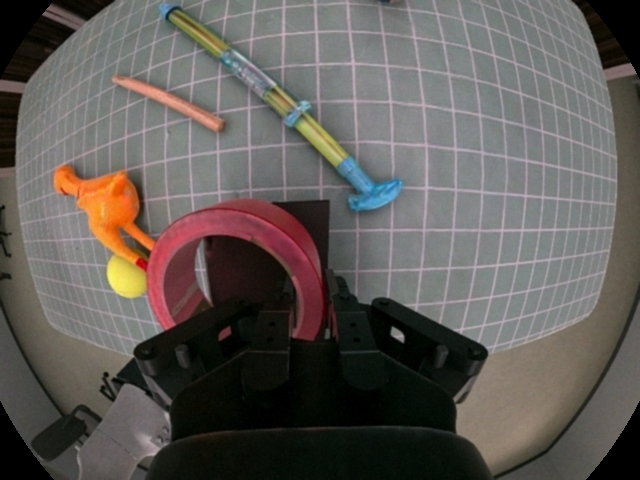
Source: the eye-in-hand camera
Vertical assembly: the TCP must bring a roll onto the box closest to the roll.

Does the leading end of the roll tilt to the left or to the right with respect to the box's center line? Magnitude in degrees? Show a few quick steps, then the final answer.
Leading end at x=246, y=273
30 mm back along its center line: x=235, y=294
If it were straight, that would be at x=230, y=292
The difference has a component of 4.5 px to the right
At about 1.53 px/mm, that's 4.5 / 1.53 = 2.9 mm
Its back end leans asin(2.9 / 30) = 6° that way, so its leading end points to the left
=> 6° left
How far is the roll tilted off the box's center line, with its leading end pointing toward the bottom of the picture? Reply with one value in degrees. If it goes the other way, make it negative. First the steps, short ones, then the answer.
Leading end at x=246, y=273
30 mm back along its center line: x=235, y=294
If it were straight, that would be at x=230, y=292
The difference has a component of 1.8 px toward the bottom of the picture
At about 1.52 px/mm, that's 1.8 / 1.52 = 1.2 mm
Its back end leans asin(1.2 / 30) = 2° that way, so its leading end points toward the top of the picture
=> -2
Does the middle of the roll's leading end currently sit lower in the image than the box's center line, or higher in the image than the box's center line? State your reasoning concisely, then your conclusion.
Leading end at x=246, y=273, box at x=262, y=278
Gap along the axis ≈ 13.3 mm
Pushed straight on, it lands at x=251, y=267
Its miss has a component of 10.8 px toward the top of the picture
Scale that way ≈ 1.24 px/mm
Offset = 10.8 / 1.24 = 8.7 mm
=> Higher
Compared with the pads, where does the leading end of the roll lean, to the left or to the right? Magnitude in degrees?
1° left
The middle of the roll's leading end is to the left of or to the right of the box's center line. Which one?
Left
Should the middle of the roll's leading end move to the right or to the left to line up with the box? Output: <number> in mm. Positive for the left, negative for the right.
-8.0
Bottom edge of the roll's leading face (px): x=254, y=334
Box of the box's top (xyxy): [199, 202, 330, 343]
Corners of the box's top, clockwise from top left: x=199, y=202, x=330, y=202, x=325, y=343, x=215, y=333
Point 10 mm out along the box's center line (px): x=259, y=283
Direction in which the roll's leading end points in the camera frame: [-0.06, -0.28, 0.96]
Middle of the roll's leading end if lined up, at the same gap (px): x=257, y=285
